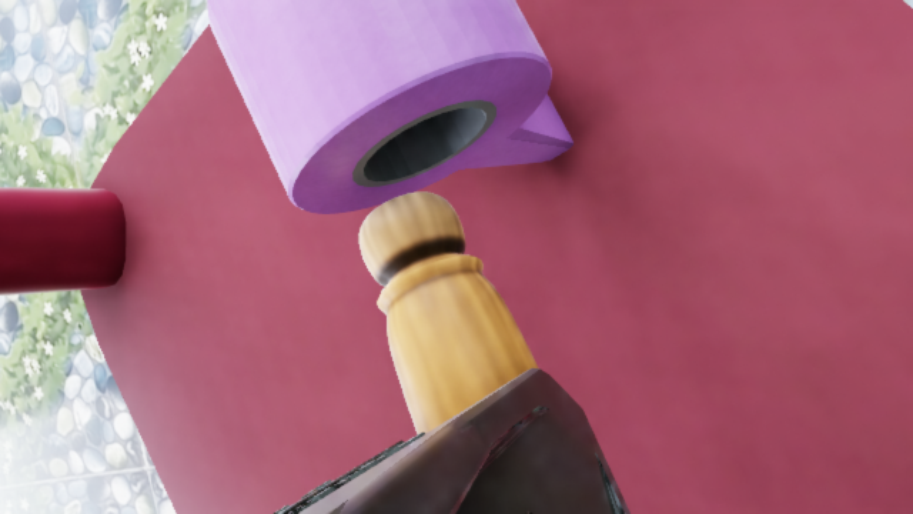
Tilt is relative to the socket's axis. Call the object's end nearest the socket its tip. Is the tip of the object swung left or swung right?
It's swung right.
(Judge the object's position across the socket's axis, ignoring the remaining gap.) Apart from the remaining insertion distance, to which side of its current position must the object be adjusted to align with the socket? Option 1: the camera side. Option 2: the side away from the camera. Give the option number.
1
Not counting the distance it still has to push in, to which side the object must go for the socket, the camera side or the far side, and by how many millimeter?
To the camera side, 4 mm.
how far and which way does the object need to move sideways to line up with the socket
9 mm right
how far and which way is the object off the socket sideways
9 mm left
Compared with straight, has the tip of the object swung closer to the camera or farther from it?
farther
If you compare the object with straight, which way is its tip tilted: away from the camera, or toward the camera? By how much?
Away from the camera, 14 degrees
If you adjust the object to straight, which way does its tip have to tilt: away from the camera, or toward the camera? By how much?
Toward the camera, 14 degrees
